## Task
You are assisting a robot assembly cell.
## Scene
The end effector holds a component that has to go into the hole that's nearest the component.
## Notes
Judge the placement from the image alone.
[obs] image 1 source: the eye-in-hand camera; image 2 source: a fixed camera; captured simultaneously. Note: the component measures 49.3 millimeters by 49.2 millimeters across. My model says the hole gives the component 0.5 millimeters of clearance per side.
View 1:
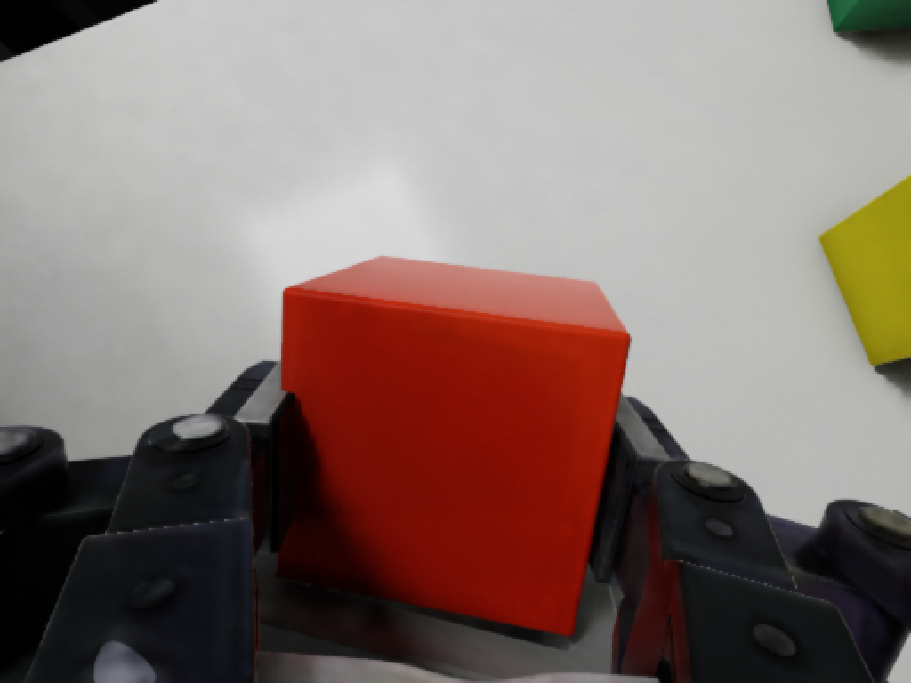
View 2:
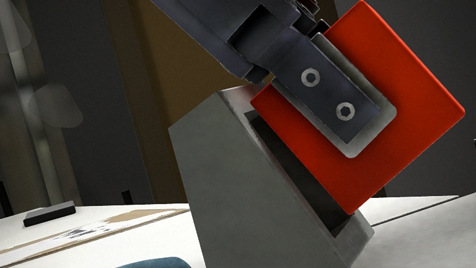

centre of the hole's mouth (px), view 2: (302, 166)
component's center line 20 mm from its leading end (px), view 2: (351, 115)
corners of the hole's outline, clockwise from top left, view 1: (360, 464), (554, 509), (569, 652), (272, 576)
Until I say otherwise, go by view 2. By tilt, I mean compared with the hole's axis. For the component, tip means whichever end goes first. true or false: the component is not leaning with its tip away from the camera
true
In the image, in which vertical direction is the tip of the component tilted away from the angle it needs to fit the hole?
Down
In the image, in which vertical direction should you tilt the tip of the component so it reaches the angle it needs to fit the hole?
Up
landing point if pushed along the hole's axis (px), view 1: (442, 542)
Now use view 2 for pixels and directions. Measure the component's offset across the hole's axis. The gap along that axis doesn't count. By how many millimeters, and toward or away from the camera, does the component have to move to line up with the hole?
0.6 mm away from the camera.
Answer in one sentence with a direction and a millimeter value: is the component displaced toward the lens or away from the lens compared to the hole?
It is displaced 0.6 mm toward the lens.
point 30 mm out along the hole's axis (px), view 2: (372, 115)
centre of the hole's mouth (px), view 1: (440, 536)
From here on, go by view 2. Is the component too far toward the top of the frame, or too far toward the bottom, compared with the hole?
Too far toward the top
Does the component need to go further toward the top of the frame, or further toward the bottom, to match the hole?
Further toward the bottom
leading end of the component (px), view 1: (445, 523)
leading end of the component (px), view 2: (308, 154)
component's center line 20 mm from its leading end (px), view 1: (455, 433)
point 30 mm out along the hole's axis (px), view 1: (466, 399)
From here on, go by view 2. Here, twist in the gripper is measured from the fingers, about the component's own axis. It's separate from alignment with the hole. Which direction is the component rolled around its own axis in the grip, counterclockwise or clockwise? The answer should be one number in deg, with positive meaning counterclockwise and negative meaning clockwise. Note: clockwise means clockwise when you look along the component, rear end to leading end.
-10
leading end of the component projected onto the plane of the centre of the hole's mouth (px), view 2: (298, 161)
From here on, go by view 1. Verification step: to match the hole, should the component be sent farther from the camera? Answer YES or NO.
YES
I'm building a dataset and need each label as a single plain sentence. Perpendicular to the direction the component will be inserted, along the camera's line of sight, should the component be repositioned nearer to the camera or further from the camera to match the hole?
It should be repositioned further from the camera.
